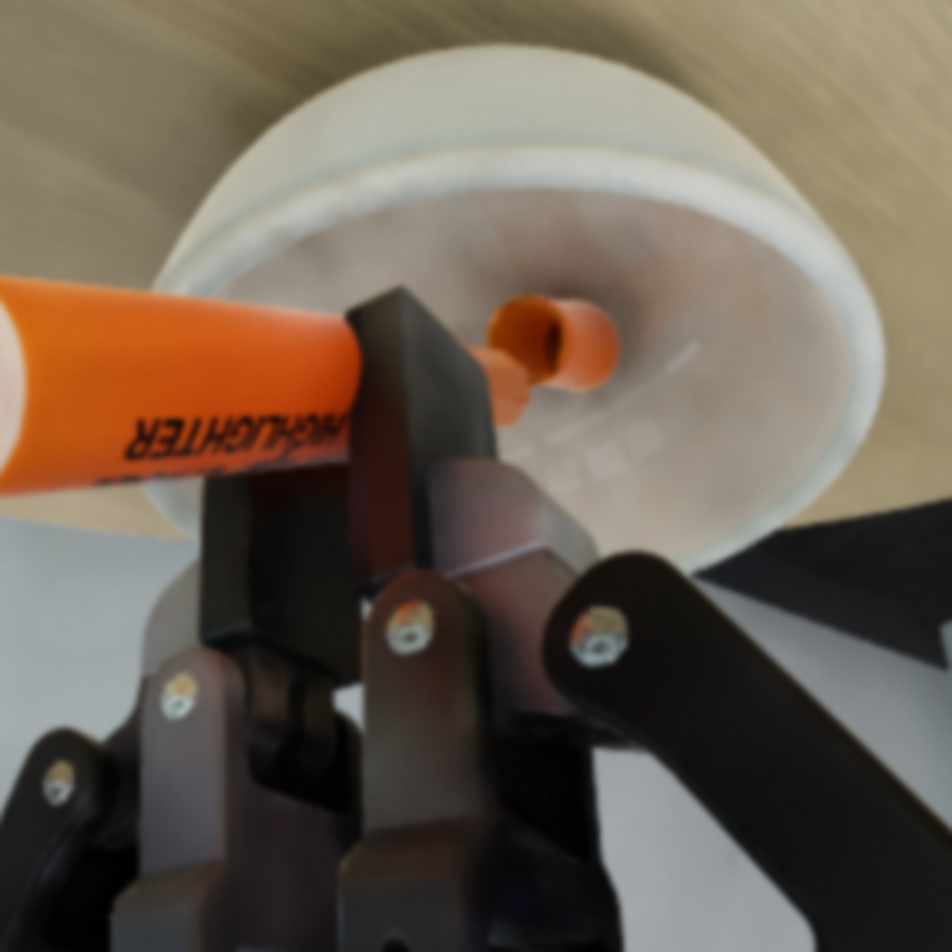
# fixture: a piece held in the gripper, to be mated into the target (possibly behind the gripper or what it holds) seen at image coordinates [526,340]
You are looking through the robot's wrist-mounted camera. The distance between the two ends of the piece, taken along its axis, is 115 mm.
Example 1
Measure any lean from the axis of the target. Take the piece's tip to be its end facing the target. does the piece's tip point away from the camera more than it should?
yes

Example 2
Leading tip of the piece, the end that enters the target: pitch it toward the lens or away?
Toward the lens

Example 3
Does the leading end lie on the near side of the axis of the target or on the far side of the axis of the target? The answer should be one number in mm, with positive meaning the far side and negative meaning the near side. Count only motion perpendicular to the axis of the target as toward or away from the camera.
-7.0

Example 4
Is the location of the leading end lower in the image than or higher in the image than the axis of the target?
lower

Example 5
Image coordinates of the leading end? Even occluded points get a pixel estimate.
x=493, y=390

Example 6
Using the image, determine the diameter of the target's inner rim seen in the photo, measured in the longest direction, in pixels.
78

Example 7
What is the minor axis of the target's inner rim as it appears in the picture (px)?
71

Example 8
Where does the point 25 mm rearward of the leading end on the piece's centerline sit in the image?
x=431, y=389

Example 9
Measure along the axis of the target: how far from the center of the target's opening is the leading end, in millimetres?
28.7 mm

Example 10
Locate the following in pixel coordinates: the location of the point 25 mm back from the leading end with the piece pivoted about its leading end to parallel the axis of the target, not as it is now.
x=419, y=389

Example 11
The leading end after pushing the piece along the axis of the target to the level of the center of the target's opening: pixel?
x=557, y=390
